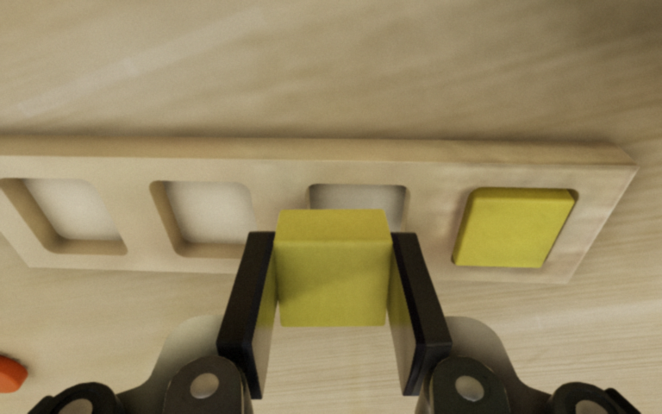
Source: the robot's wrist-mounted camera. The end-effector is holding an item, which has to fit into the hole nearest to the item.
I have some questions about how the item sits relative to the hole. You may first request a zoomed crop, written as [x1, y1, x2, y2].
[200, 110, 460, 370]
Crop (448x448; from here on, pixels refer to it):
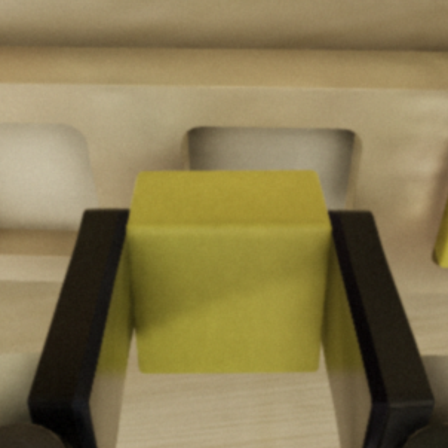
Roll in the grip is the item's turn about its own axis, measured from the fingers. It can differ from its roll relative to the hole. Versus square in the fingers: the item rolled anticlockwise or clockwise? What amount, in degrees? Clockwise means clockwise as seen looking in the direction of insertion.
Anticlockwise, 1°
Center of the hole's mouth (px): x=268, y=201
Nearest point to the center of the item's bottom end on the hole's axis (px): x=268, y=252
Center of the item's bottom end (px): x=227, y=241
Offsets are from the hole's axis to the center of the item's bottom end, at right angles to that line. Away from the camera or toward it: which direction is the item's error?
Toward the camera.
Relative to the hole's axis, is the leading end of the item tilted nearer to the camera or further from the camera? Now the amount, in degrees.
Further, 10°
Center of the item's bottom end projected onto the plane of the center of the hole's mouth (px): x=231, y=191
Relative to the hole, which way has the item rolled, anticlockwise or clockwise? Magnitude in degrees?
Clockwise, 1°
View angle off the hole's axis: 43°
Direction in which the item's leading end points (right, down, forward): [-0.01, -0.49, 0.87]
